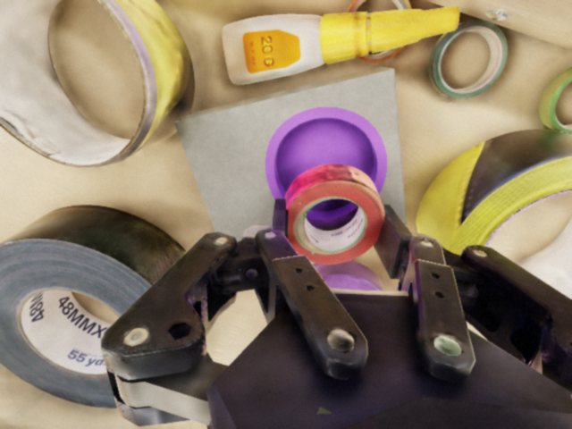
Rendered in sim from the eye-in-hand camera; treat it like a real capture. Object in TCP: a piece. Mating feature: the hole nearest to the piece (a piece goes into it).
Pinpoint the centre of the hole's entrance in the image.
x=324, y=172
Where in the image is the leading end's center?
x=330, y=207
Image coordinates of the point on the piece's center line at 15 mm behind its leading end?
x=333, y=223
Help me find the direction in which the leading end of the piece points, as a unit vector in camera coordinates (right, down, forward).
[0.00, -0.58, 0.81]
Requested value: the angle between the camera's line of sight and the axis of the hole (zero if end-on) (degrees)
19°
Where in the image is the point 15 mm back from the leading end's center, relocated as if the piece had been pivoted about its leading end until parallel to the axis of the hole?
x=331, y=220
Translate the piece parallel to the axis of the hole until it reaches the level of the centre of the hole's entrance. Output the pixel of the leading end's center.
x=329, y=203
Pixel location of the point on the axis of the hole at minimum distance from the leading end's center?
x=324, y=176
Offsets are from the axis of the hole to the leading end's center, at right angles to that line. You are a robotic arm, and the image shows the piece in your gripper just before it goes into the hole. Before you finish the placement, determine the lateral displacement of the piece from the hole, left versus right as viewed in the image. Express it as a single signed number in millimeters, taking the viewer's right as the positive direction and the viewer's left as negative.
+1 mm
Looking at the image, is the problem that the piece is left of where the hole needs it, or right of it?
It's right of it.
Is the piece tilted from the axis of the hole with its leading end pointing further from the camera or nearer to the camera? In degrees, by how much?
Nearer, 9°
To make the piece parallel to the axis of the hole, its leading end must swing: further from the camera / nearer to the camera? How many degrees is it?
Further, 9°
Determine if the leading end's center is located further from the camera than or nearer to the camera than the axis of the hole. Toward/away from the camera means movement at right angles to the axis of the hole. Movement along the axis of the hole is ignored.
Further
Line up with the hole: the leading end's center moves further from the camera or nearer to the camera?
Nearer
